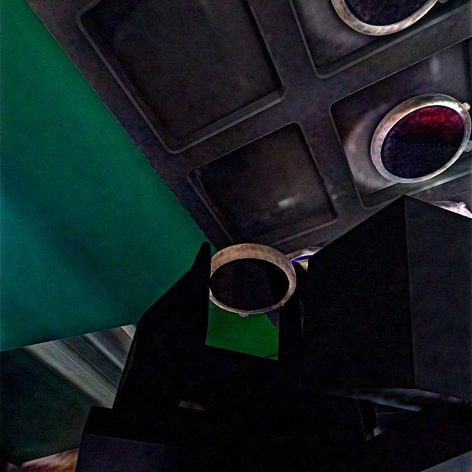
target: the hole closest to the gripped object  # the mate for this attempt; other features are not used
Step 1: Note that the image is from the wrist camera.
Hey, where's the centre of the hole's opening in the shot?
[266, 198]

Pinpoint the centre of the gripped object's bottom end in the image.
[249, 274]

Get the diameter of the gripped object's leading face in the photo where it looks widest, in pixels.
89 px

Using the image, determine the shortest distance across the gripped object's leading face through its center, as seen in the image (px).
61 px

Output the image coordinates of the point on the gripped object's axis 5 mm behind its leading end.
[249, 282]

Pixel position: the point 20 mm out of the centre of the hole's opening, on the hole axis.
[268, 221]

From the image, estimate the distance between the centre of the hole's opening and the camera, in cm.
18.6 cm

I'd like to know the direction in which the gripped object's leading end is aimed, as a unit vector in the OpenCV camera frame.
[0.02, -0.65, 0.76]

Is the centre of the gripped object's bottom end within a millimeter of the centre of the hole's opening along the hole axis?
No

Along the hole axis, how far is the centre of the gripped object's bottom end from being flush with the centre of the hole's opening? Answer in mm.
35 mm

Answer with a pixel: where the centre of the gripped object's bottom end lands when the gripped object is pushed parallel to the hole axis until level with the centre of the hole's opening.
[247, 229]

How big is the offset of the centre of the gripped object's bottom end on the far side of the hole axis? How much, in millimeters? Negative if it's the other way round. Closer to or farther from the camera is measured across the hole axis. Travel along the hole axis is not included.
21

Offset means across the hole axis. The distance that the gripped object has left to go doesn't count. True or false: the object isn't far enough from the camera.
False
